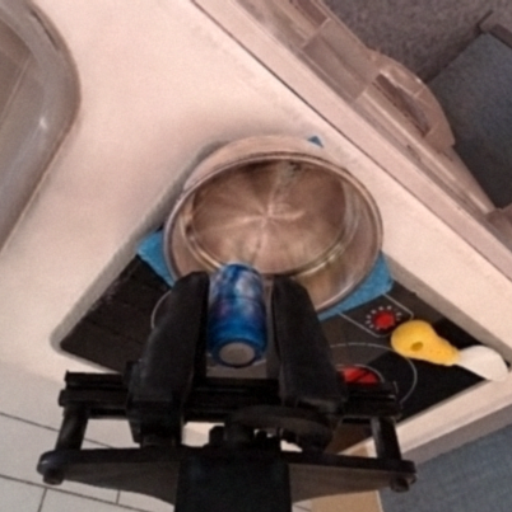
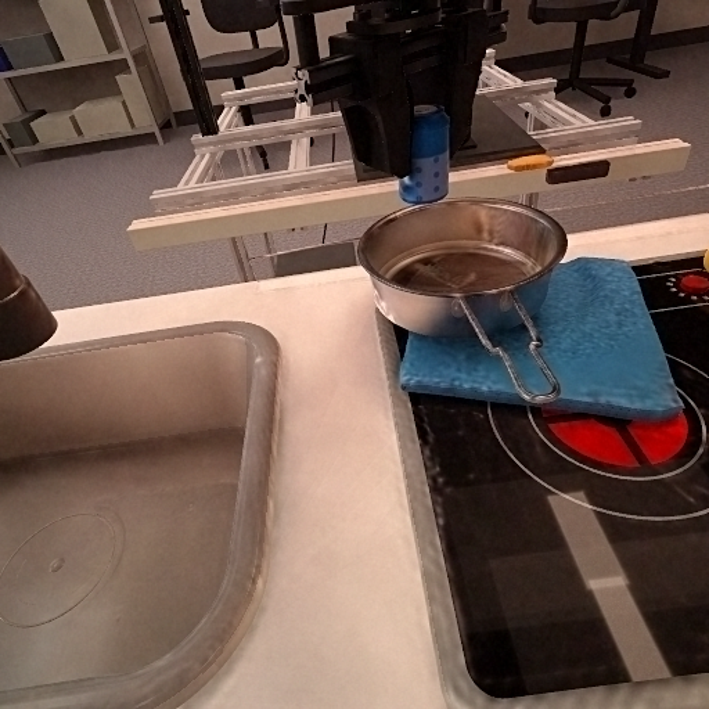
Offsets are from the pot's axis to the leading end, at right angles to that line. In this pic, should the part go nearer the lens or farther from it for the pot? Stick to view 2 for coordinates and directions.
Farther
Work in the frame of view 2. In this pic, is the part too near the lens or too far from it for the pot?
Too near
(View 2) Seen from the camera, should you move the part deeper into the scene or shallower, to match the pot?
Deeper
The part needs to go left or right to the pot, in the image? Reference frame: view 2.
Right
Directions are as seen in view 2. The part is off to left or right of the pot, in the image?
Left
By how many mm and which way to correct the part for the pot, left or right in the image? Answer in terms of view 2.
14.9 mm right
